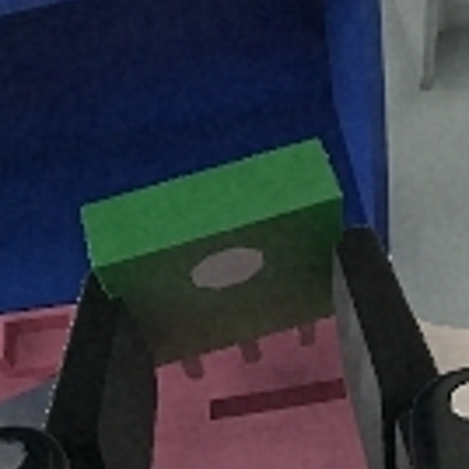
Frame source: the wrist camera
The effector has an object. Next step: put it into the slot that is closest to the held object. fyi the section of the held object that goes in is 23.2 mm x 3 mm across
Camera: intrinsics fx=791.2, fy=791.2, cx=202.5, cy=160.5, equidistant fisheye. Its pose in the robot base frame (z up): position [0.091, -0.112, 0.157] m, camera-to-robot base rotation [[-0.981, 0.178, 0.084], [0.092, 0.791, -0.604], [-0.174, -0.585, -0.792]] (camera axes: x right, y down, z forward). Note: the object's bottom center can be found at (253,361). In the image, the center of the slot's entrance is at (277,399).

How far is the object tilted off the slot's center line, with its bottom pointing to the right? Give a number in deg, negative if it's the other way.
-1
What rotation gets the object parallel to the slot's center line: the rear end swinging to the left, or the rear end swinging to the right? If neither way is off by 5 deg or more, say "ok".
ok
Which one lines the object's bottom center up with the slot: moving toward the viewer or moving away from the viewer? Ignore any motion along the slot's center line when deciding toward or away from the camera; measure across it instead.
toward
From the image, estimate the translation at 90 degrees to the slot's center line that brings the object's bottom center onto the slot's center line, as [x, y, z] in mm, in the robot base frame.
[-3.0, 5.5, 0.0]
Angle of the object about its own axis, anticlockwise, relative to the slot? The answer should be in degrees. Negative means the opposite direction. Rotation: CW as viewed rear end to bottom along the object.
8
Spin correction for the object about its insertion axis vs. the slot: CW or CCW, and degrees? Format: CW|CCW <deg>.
CW 8
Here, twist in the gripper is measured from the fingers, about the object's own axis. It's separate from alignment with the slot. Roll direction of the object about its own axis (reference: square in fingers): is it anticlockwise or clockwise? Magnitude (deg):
anticlockwise, 9 deg
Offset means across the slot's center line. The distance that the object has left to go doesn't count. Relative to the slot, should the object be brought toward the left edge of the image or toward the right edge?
It should be brought toward the right edge.
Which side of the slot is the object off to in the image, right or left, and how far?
Left, 2 mm
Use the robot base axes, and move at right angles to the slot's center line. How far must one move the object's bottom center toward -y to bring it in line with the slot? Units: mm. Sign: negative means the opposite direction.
-6
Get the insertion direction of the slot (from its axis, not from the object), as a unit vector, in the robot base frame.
[0.00, 0.00, -1.00]
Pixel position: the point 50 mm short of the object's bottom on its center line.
(213,218)
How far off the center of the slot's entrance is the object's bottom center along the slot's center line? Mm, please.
7 mm
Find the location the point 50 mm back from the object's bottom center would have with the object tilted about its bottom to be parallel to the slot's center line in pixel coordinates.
(204,209)
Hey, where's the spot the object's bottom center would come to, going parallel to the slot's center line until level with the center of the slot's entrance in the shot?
(257,374)
